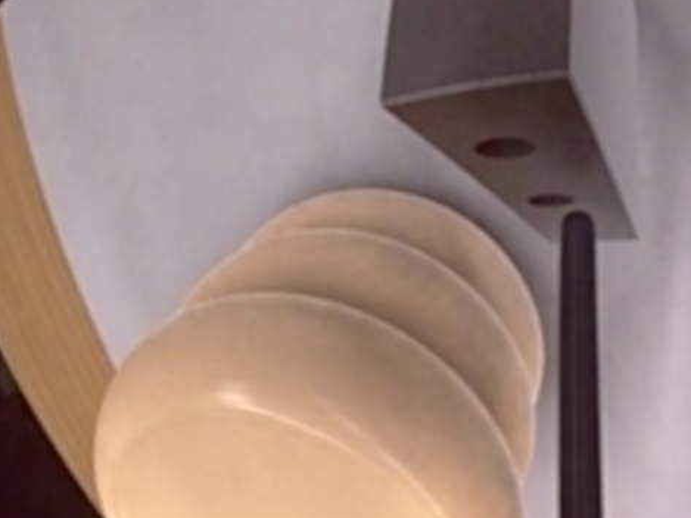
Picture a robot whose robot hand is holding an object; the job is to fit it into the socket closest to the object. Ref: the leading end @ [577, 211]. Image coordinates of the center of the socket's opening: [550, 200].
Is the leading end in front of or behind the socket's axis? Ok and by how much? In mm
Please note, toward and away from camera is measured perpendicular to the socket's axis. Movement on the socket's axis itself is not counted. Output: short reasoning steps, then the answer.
Leading end at [577, 211], socket at [550, 200]
Gap along the axis ≈ 3.4 mm
Pushed straight in, it lands at [577, 186]
Its miss has a component of 13.8 px toward the viewer
Scale that way ≈ 2.11 px/mm
Offset = 13.8 / 2.11 = 6.5 mm
=> In front, 6.5 mm

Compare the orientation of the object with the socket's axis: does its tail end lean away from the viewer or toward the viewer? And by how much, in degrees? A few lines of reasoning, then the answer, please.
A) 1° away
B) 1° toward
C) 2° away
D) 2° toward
If it were straight, the object would be seen about 75° from end-on
It's seen about 77° from end-on
Its tail end leans 77 - 75 = 2° away from the viewer, so its leading end points toward the viewer
=> C
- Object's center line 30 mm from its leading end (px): [579, 441]
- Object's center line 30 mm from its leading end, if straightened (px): [578, 442]
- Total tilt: 3°
